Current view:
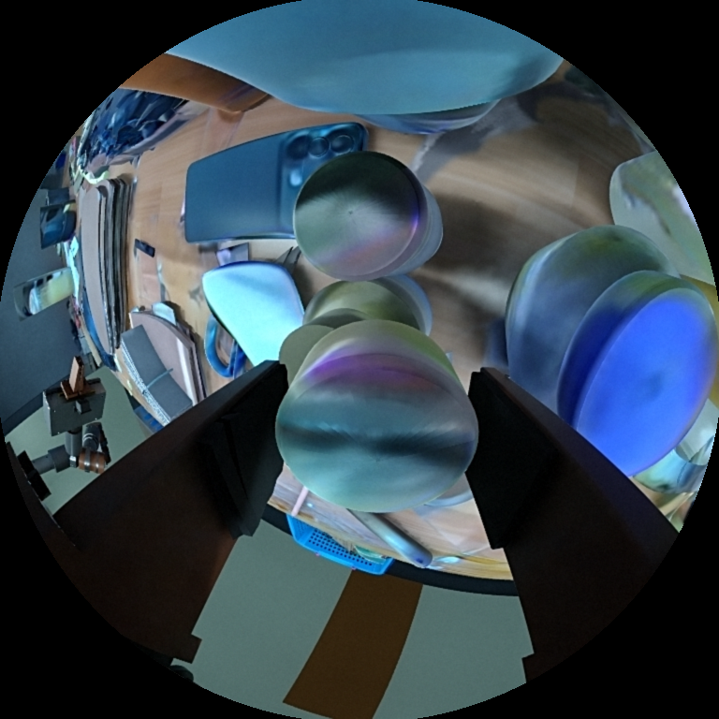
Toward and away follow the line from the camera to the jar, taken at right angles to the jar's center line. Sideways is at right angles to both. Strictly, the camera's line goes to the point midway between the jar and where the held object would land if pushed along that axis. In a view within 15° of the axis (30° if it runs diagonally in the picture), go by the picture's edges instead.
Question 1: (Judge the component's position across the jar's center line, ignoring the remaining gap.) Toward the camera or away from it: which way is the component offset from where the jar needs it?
Toward

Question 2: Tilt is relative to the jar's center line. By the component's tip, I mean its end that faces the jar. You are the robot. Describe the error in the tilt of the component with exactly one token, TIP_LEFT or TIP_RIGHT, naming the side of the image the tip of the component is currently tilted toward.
TIP_LEFT

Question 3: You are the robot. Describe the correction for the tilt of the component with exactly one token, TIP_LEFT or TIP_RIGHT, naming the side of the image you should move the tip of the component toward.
TIP_RIGHT

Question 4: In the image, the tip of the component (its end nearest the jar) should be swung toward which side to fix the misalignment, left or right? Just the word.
right

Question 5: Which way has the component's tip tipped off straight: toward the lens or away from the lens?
Away from the lens, by 9.8°.

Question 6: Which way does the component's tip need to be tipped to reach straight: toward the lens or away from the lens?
Toward the lens, by 9.8°.

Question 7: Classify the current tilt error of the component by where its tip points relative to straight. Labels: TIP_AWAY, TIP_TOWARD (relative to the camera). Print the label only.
TIP_AWAY

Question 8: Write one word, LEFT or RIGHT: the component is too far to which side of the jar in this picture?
RIGHT

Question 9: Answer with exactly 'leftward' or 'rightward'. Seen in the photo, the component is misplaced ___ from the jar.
rightward

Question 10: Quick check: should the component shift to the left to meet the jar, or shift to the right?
It should shift to the left.
